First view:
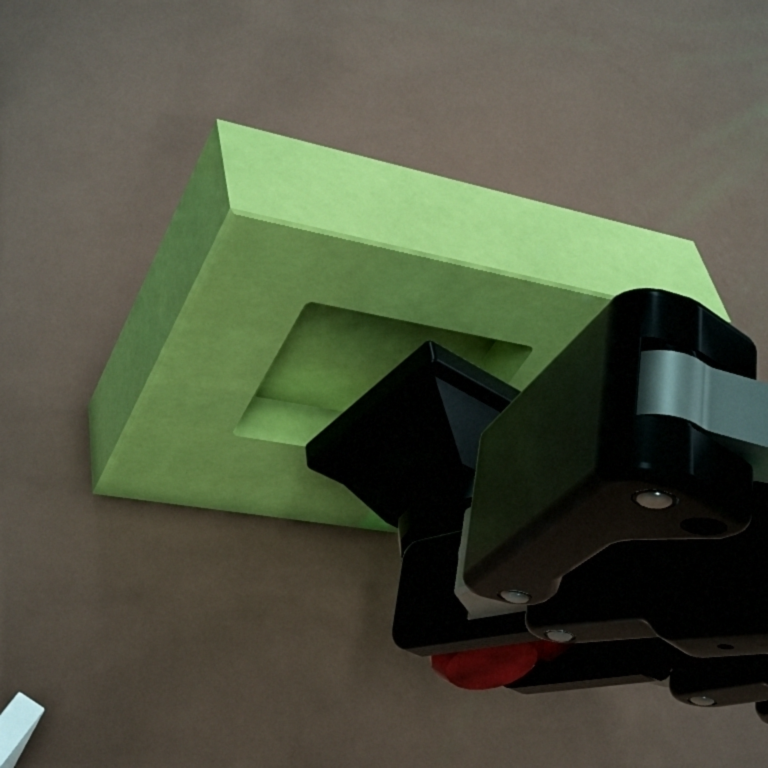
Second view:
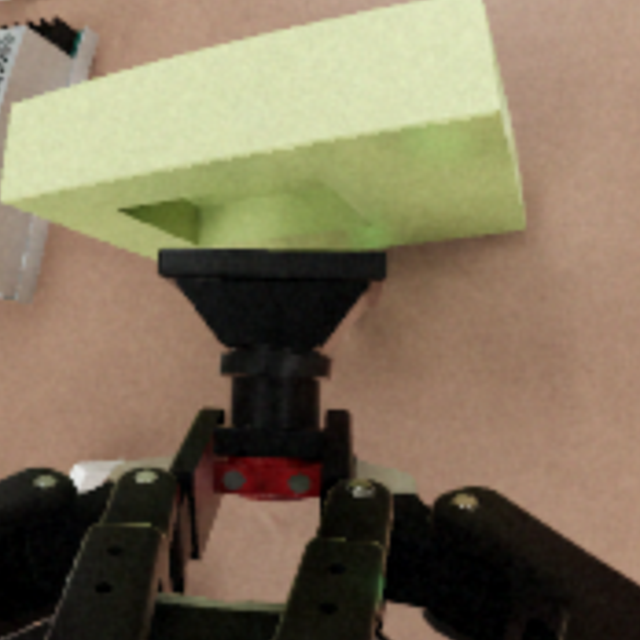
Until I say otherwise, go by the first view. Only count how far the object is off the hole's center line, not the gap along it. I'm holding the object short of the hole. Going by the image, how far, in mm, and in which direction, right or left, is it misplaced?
12.2 mm, right
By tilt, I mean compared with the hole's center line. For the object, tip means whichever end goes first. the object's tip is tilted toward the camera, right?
no
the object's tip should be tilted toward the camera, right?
yes
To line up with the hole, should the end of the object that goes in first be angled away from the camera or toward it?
toward
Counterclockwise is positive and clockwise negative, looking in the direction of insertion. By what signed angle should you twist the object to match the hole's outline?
+17.5°
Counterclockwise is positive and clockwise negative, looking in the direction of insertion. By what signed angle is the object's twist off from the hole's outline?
-17.5°
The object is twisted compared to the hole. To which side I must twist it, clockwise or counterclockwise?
Counterclockwise
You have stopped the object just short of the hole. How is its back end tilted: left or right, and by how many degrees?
Left, 1.6°
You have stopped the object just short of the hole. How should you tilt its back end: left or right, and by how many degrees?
Right, 1.6°
